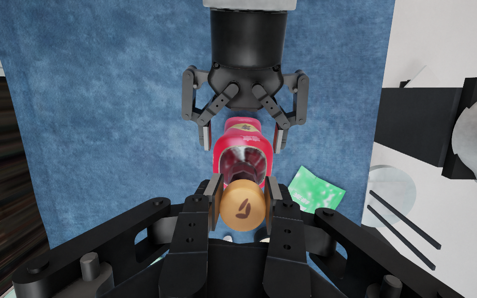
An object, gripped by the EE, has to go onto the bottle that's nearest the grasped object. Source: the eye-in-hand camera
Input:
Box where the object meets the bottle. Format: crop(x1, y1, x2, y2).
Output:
crop(170, 150, 270, 250)
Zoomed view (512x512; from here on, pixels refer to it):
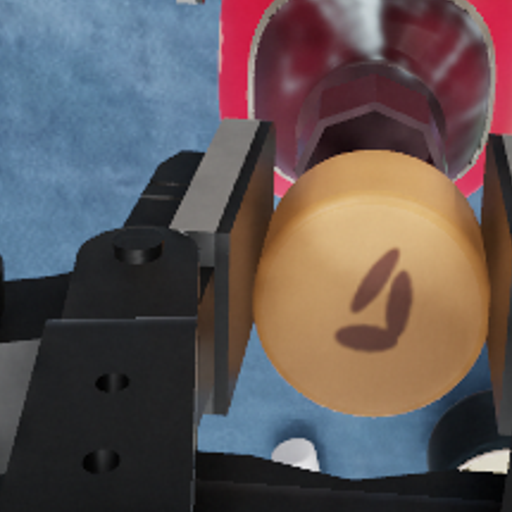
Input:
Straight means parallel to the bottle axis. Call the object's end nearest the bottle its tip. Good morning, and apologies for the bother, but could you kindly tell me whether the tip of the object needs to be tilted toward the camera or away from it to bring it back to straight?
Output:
Toward
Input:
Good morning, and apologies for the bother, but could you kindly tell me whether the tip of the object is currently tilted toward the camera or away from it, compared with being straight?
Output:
Away
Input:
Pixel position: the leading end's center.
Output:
(374, 254)
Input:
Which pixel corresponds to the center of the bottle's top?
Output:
(371, 174)
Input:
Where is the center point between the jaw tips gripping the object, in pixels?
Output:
(376, 213)
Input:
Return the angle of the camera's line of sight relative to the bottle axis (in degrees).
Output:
24
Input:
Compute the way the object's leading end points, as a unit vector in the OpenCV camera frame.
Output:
[0.04, -0.16, 0.99]
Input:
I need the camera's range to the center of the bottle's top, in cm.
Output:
19.1 cm
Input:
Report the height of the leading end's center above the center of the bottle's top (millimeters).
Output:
29
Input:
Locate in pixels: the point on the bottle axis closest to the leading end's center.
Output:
(371, 258)
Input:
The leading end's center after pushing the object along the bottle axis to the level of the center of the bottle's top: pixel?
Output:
(373, 170)
